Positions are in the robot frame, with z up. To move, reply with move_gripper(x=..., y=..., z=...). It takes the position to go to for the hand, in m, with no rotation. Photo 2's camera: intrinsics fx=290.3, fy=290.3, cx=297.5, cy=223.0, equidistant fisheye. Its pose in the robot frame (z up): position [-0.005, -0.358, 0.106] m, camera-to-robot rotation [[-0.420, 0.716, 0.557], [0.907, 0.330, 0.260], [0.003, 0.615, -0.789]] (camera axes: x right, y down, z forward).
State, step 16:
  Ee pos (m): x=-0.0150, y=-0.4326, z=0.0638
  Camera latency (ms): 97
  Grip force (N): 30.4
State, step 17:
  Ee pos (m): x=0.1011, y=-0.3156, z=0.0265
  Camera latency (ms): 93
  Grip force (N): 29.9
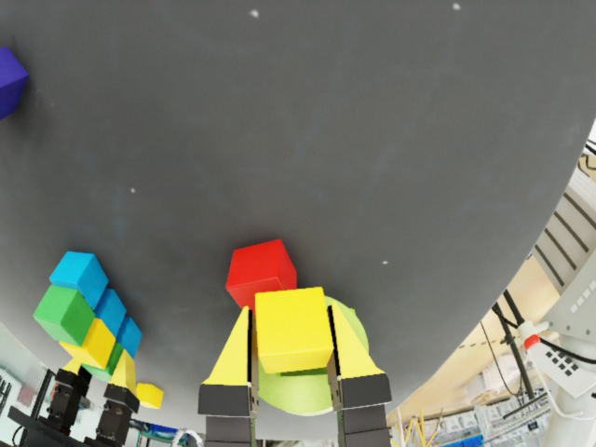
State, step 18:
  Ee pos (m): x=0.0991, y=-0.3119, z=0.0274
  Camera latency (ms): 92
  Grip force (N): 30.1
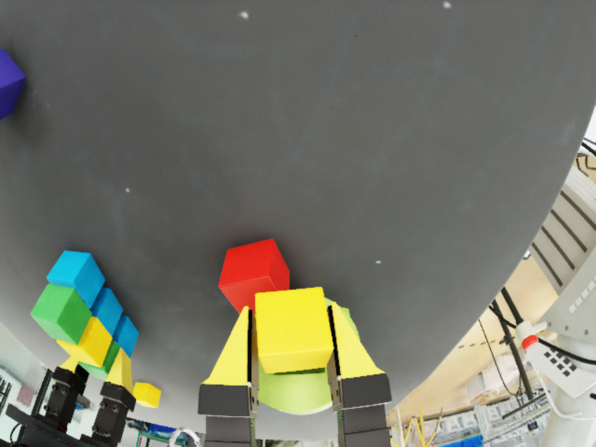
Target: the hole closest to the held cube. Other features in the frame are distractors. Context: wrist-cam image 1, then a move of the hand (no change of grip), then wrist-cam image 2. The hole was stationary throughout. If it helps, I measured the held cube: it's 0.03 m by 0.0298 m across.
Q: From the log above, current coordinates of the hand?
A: x=0.0991, y=-0.3119, z=0.0274
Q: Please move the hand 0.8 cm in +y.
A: move_gripper(x=0.0991, y=-0.3039, z=0.0274)
